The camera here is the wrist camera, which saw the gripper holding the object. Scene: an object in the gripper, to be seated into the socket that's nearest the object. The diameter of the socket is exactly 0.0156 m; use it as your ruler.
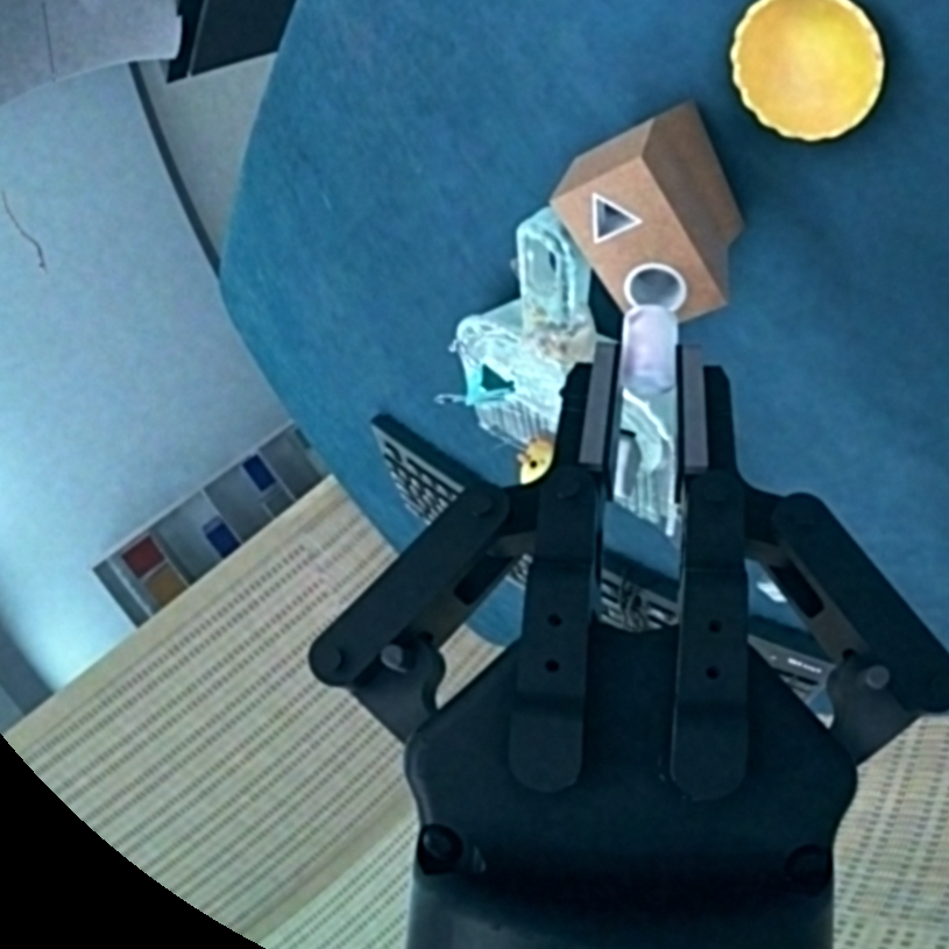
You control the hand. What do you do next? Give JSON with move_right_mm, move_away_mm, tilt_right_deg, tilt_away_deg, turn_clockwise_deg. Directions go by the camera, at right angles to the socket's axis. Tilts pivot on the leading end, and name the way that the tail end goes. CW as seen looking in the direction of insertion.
{"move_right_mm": -0.1, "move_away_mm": 0.1, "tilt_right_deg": -7, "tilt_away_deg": -22, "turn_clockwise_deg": 0}

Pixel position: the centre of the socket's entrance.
x=655, y=290

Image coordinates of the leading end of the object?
x=651, y=316

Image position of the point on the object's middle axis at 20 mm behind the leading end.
x=648, y=381

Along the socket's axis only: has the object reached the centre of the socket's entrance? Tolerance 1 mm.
no
